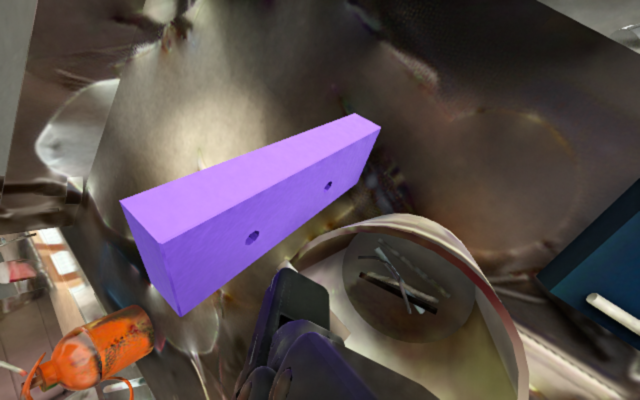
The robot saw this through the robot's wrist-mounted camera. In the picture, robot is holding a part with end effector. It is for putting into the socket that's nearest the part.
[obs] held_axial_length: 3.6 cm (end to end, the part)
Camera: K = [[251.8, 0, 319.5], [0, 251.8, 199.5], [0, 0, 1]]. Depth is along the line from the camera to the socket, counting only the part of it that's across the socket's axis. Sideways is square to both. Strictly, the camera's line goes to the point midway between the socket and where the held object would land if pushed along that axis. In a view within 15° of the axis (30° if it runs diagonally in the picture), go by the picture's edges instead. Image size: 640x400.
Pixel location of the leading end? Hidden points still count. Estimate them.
[281, 264]
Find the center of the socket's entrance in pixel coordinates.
[252, 238]
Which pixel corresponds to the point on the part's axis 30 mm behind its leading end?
[333, 324]
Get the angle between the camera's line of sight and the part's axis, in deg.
78 deg
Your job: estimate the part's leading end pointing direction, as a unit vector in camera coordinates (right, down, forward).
[-0.69, -0.67, 0.29]
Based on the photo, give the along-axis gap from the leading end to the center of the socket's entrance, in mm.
17 mm
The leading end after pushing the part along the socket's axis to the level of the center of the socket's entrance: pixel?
[253, 239]
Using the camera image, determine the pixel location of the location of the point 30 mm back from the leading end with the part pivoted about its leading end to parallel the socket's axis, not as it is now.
[340, 316]
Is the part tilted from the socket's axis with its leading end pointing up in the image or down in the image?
Up
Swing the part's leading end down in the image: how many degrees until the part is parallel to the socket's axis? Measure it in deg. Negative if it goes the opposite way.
+7
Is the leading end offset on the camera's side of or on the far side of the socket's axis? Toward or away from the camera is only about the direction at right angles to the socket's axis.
Far side
